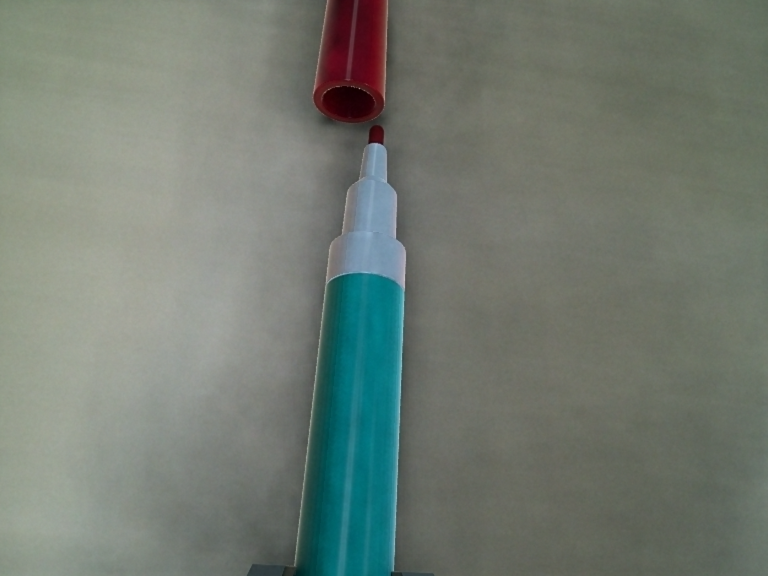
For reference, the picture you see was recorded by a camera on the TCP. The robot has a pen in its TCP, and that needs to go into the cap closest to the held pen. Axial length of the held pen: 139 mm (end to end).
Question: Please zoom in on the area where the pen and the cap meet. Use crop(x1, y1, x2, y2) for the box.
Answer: crop(250, 10, 490, 250)
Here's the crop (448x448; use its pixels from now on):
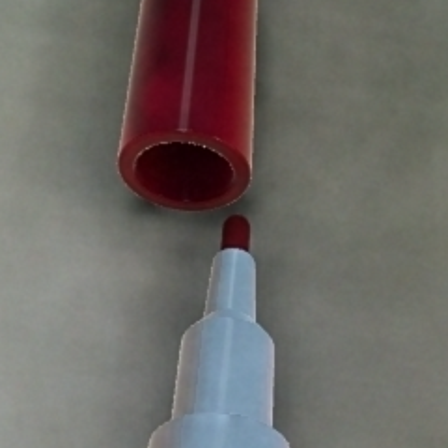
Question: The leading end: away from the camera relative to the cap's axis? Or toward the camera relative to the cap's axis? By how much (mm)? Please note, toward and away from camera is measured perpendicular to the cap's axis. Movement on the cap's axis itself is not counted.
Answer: 2.7 mm away
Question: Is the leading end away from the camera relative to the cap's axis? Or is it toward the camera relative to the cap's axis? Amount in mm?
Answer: 2.7 mm away
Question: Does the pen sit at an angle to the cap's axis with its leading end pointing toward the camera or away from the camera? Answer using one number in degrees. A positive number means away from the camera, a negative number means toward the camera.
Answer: 11
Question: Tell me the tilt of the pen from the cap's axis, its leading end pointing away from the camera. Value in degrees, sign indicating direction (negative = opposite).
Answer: 11
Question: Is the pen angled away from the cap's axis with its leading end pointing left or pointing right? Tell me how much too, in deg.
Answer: 0 degrees
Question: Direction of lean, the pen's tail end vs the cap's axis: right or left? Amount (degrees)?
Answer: 0 degrees
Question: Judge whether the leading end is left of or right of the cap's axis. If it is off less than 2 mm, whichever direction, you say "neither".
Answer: Right
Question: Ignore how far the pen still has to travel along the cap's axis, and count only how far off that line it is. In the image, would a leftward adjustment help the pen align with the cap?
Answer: Yes
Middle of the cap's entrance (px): (184, 174)
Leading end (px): (237, 219)
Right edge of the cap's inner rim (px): (233, 179)
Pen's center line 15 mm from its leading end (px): (230, 313)
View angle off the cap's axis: 56 degrees
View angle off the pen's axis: 47 degrees
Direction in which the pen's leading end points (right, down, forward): [0.05, -0.89, 0.46]
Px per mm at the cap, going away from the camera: 4.7
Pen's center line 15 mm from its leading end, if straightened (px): (229, 326)
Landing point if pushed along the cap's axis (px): (239, 192)
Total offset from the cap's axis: 7.6 mm
